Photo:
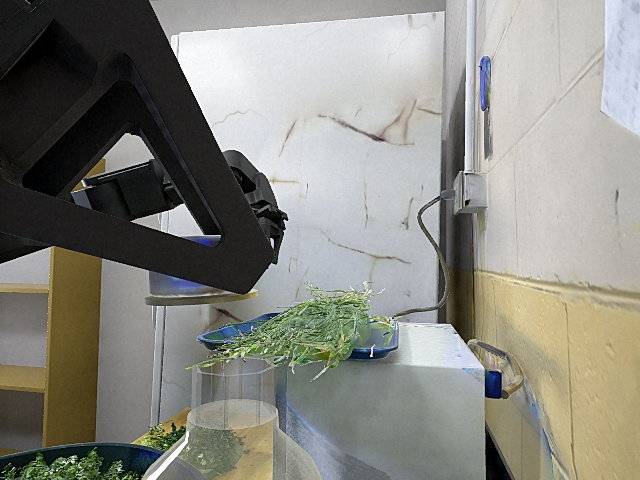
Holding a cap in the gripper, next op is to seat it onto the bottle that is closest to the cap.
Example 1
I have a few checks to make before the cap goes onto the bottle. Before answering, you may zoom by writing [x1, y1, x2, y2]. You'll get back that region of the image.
[0, 160, 290, 450]
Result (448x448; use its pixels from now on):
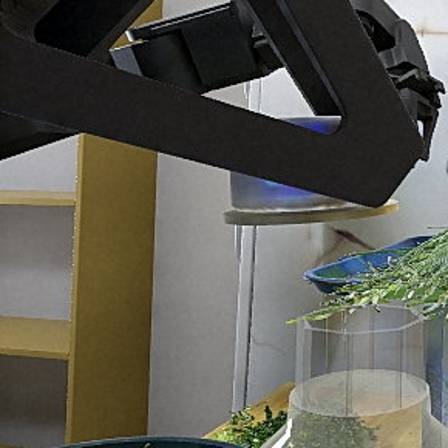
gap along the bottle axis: 21 mm
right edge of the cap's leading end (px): (398, 208)
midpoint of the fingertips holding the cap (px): (385, 174)
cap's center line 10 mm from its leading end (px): (311, 163)

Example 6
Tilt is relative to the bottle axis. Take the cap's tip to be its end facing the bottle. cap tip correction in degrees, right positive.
-4

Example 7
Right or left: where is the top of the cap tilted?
left
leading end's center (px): (313, 214)

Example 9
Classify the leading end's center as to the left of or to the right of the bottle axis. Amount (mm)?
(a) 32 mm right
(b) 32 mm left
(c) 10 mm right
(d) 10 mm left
d

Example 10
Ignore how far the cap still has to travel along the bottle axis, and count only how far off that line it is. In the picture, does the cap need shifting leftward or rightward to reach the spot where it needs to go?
It needs shifting rightward.
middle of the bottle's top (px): (362, 317)
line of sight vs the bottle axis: 77°
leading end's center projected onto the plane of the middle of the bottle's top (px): (311, 321)
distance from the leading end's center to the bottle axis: 10 mm
